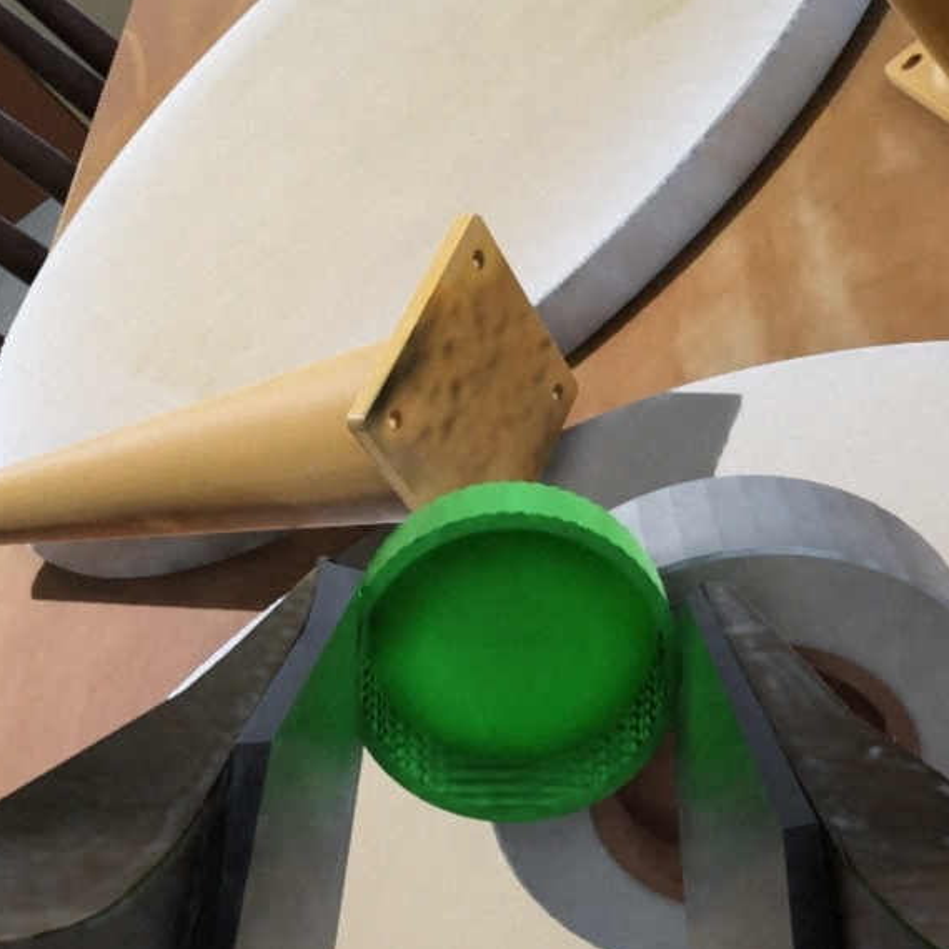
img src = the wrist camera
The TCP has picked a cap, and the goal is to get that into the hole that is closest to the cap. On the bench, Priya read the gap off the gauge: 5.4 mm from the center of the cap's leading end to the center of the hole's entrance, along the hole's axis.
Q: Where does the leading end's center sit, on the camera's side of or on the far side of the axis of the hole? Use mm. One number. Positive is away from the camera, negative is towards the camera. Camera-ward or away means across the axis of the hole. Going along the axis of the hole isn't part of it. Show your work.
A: Leading end at [510, 625], hole at [753, 784]
Gap along the axis ≈ 5.4 mm
Pushed straight in, it lands at [510, 599]
Its miss has a component of 217.0 px towards the camera
Scale that way ≈ 7.43 px/mm
Offset = 217.0 / 7.43 = 29.2 mm
=> -29.2
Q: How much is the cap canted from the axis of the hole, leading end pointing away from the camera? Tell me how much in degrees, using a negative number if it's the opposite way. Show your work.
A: If it were straight, the cap would be seen about 31° from end-on
It's seen about 23° from end-on
Its rear end leans 31 - 23 = 8° towards the camera, so its leading end points away from the camera
=> 8
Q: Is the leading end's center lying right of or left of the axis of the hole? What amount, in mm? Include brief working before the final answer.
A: Leading end at [510, 625], hole at [753, 784]
Gap along the axis ≈ 5.4 mm
Pushed straight in, it lands at [510, 599]
Its miss has a component of 213.2 px left
Scale that way ≈ 8.99 px/mm
Offset = 213.2 / 8.99 = 23.7 mm
=> Left, 23.7 mm
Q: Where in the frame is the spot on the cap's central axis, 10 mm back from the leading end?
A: [511, 666]
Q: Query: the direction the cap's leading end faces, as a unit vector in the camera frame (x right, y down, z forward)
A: [0.00, -0.36, 0.93]
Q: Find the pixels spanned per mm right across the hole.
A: 8.7
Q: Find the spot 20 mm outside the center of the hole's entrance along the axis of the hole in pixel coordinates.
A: [783, 903]
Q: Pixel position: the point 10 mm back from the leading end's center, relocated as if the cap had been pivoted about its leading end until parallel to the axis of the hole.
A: [511, 678]
